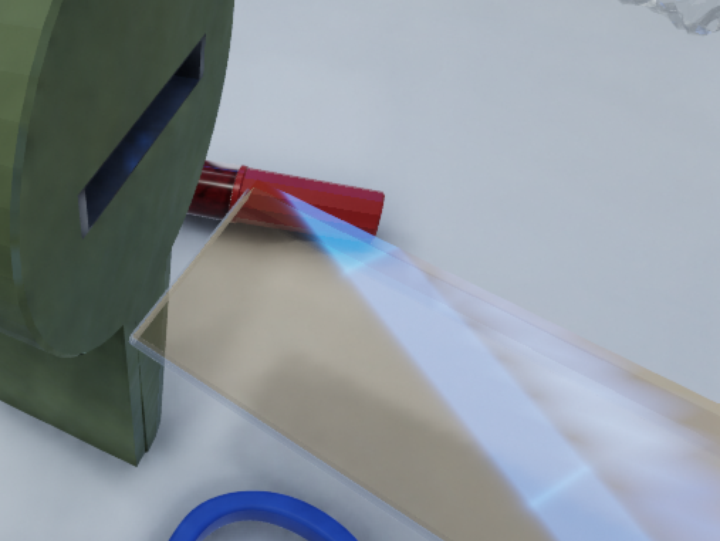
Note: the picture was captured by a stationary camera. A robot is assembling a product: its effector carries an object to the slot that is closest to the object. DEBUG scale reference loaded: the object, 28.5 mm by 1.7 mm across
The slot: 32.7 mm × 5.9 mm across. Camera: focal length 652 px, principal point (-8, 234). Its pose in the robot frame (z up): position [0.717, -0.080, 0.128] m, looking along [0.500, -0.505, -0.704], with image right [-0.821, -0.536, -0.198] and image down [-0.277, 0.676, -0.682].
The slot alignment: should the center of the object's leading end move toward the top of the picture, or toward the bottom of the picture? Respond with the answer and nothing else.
Up
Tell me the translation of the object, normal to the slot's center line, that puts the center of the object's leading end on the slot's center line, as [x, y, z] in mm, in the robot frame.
[0.0, -8.6, 10.3]
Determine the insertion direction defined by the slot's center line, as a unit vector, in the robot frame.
[1.00, 0.00, 0.00]
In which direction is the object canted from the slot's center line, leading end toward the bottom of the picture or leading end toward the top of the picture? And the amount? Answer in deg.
Up, 13 degrees
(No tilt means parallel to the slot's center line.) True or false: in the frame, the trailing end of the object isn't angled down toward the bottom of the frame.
False
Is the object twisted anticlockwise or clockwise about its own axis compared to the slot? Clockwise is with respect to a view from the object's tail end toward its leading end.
Anticlockwise
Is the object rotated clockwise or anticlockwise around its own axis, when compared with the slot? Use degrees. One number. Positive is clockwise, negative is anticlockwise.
-4
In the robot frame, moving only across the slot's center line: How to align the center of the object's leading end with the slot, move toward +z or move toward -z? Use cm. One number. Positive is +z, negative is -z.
1.0
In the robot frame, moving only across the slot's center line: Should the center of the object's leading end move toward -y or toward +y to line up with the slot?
-y
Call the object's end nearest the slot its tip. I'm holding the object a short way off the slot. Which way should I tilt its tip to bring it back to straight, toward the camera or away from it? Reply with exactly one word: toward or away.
away
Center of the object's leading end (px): (196, 254)
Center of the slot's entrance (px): (150, 126)
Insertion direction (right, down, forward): [-0.82, -0.28, 0.50]
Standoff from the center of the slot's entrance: 0.9 cm
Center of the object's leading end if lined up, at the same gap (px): (226, 142)
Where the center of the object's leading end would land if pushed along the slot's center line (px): (123, 232)
